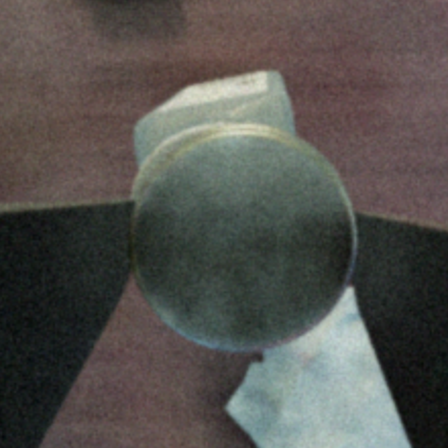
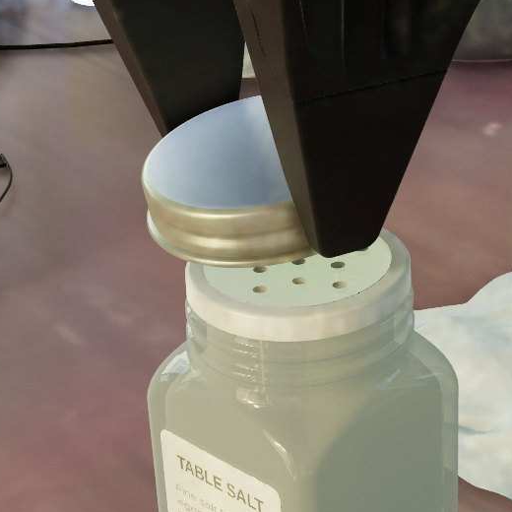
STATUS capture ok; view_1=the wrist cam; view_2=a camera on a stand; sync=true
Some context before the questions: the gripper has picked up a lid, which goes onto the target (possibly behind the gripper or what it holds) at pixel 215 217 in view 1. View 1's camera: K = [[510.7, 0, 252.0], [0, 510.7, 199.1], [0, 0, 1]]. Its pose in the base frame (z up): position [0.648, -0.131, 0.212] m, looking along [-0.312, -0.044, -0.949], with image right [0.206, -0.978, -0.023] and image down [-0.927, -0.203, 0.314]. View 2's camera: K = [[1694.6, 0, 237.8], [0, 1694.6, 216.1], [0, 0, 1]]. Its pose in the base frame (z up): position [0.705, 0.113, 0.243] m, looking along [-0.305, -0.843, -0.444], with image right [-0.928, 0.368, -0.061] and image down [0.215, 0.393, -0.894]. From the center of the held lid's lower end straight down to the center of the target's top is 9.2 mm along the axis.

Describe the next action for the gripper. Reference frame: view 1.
Tilt the lid's tail end 8.8 degrees further from the camera, pivoting on its leading end. Move the lid 6.6 mm to the left and 1.3 mm further from the camera. Then push it straight on.
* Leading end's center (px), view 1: (244, 232)
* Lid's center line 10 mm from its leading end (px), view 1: (243, 245)
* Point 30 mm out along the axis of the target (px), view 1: (199, 279)
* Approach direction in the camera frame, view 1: [0.02, -0.31, 0.95]
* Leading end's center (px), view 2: (273, 200)
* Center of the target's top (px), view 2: (298, 260)
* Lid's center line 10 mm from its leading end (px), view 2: (262, 150)
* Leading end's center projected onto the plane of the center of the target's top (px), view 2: (275, 246)
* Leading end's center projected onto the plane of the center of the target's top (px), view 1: (245, 217)
